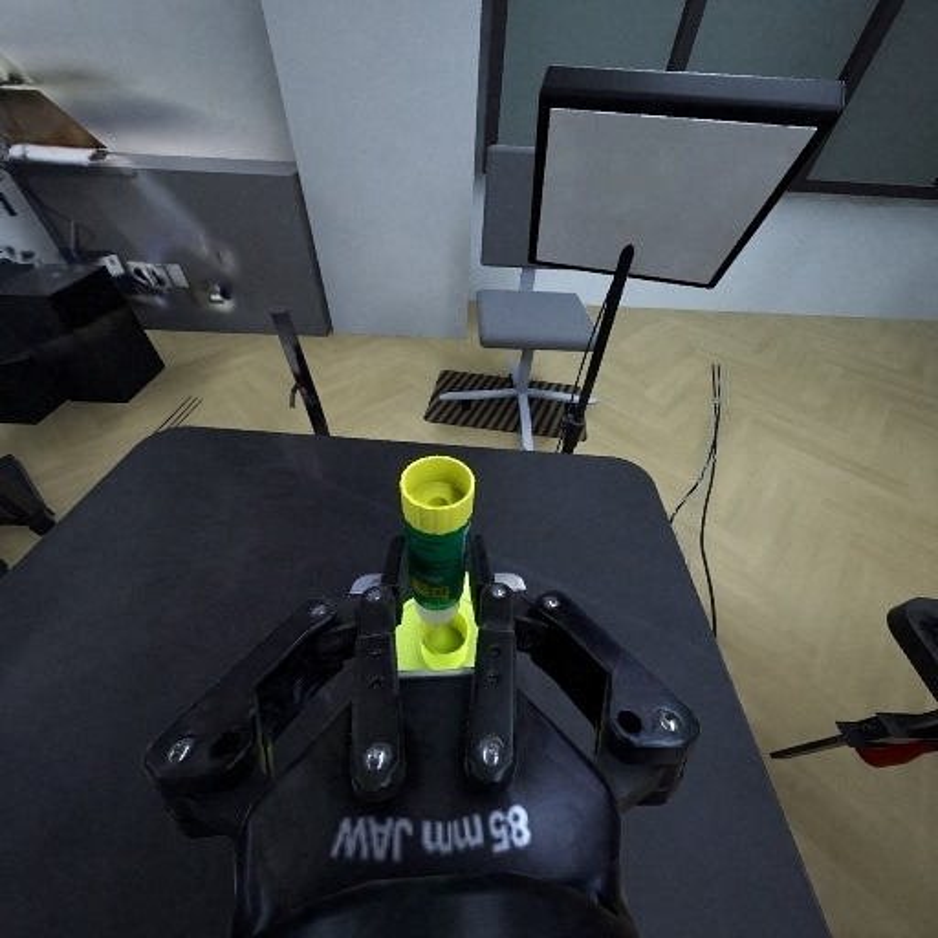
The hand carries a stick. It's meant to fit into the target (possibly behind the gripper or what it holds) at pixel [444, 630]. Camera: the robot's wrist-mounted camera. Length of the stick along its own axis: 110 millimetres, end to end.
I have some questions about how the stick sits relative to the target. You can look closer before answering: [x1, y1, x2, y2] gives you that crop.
[340, 510, 570, 740]
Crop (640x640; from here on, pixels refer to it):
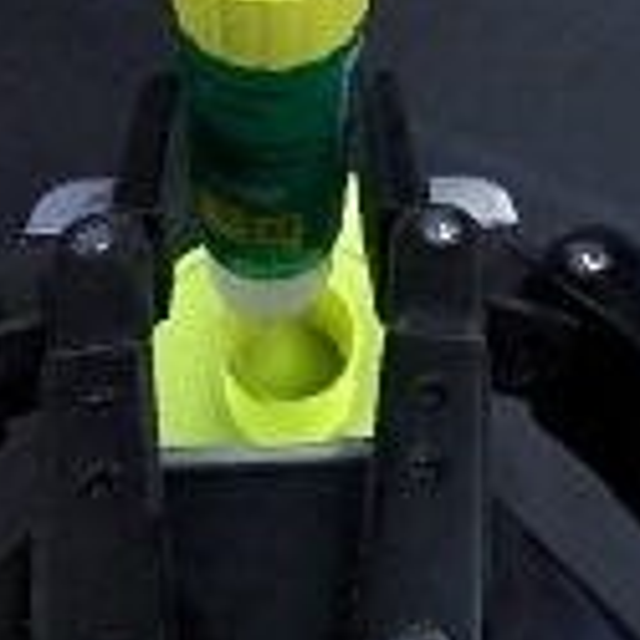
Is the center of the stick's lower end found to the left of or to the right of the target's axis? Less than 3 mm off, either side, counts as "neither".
left
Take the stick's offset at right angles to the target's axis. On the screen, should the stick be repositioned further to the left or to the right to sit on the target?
It should be repositioned further to the right.
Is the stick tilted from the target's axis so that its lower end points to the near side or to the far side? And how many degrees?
near side, 1°
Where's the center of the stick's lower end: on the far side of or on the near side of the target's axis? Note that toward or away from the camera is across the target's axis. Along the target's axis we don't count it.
far side
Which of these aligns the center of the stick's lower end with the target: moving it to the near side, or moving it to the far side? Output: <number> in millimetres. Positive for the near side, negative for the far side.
11.3
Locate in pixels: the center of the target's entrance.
(290, 335)
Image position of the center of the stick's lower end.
(270, 266)
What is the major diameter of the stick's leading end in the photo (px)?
115 px
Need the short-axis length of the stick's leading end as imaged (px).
108 px
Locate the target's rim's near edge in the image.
(292, 402)
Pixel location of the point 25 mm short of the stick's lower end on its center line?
(270, 210)
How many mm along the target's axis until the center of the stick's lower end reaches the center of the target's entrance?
Can't tell exactly from this far: about 6 to 32 mm. A closer look would help.
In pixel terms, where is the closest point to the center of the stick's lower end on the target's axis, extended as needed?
(291, 317)
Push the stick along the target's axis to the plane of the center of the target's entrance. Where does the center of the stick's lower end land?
(271, 285)
